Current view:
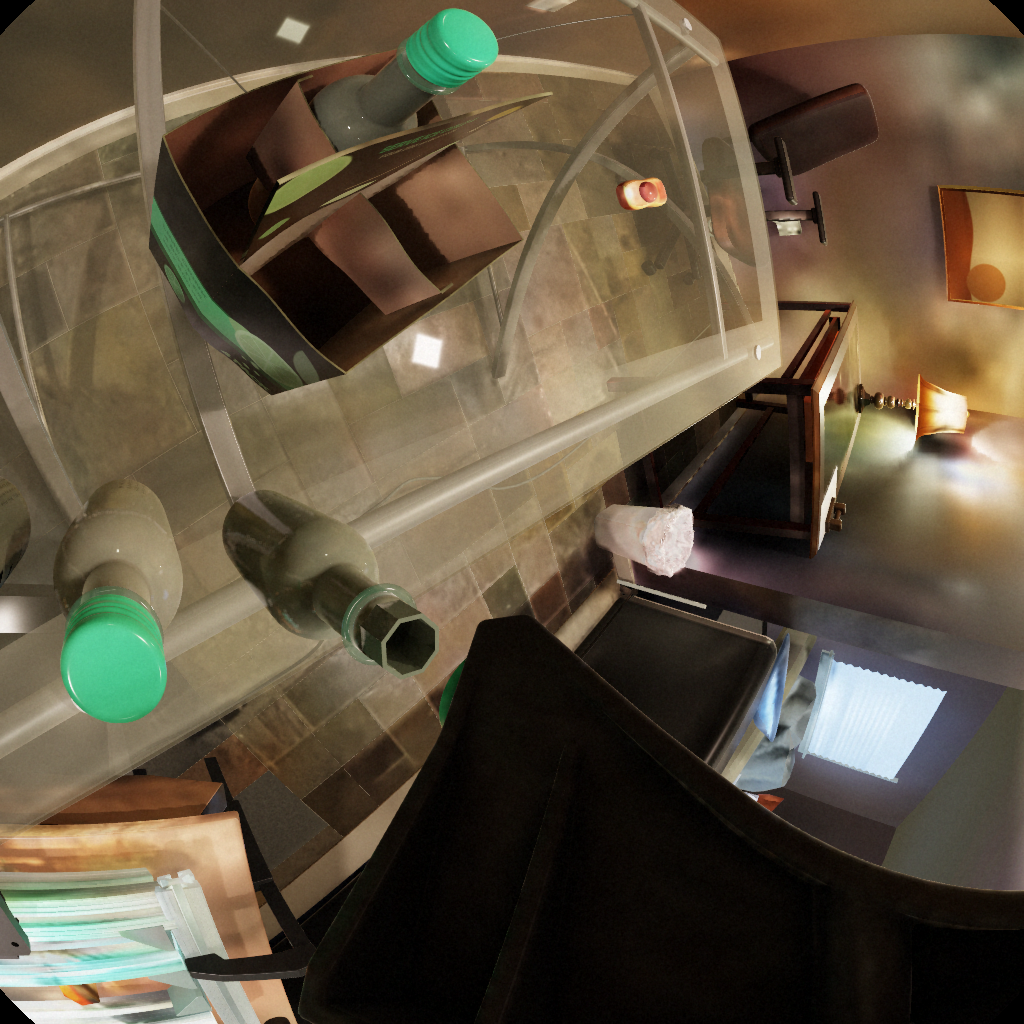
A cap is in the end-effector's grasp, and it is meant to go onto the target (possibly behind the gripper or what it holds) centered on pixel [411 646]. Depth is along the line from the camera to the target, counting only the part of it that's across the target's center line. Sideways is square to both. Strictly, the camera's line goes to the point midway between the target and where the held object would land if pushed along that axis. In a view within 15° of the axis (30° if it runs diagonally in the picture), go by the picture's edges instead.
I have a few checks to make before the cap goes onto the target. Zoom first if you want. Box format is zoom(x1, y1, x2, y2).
zoom(340, 550, 570, 780)
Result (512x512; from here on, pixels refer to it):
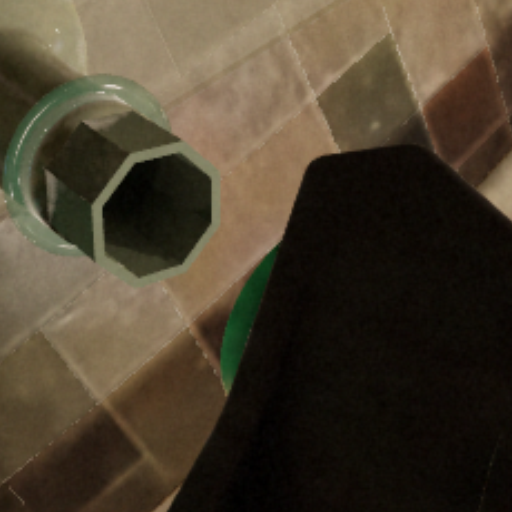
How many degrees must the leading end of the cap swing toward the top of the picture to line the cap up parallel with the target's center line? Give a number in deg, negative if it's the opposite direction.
-1
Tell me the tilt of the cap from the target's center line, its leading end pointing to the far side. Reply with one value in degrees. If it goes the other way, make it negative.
-1
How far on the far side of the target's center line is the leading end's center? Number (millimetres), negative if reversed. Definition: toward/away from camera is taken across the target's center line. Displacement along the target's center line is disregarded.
-3.1
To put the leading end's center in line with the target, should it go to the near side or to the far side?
Far side
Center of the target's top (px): [159, 215]
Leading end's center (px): [321, 319]
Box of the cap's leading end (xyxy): [218, 204, 410, 426]
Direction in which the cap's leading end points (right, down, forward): [-0.69, -0.19, 0.70]
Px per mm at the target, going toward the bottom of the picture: 7.8
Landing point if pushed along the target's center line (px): [145, 202]
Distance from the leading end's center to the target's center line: 3.2 mm
